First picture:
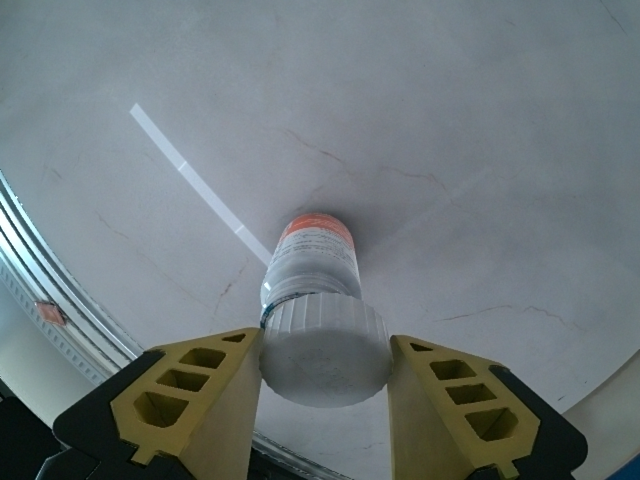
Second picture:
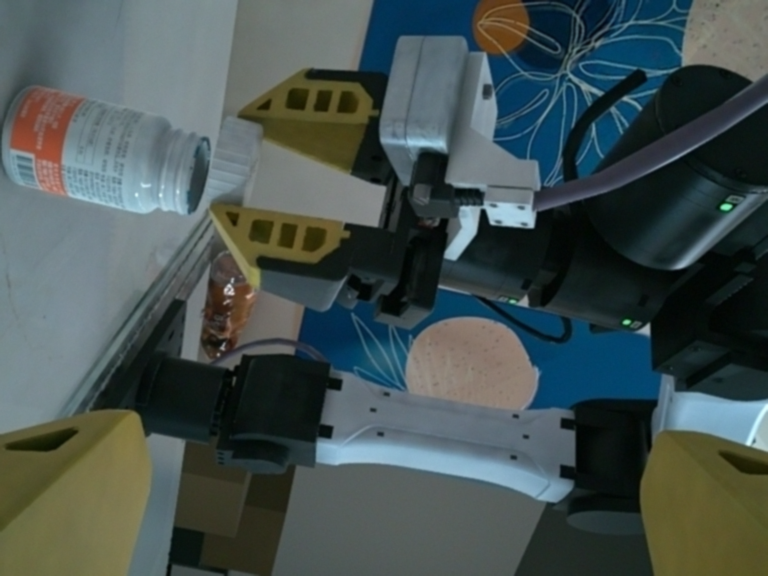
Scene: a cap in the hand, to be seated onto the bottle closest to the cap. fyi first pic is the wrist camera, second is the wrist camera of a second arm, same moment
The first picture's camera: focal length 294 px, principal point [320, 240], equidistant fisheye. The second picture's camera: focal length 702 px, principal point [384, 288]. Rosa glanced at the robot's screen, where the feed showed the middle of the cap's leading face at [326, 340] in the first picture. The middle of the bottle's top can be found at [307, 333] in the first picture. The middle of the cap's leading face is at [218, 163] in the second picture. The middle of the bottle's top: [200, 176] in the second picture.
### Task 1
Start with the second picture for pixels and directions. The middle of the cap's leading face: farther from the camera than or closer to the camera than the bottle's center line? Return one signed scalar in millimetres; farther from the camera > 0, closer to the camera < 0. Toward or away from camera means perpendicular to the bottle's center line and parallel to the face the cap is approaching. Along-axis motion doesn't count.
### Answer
-0.1

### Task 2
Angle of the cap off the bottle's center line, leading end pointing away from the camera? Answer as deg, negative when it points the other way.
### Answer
-2

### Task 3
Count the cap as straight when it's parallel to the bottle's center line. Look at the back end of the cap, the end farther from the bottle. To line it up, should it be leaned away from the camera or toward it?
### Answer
Toward it

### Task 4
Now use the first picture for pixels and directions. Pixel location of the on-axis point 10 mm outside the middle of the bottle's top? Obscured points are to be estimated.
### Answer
[305, 351]

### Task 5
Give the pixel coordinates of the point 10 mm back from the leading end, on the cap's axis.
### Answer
[326, 362]

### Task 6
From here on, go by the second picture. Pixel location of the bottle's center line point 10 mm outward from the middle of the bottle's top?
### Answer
[222, 181]

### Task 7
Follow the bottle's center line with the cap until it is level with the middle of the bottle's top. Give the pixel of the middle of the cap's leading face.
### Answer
[203, 159]

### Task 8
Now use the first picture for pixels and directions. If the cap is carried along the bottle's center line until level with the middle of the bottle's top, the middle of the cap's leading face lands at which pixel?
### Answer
[326, 328]
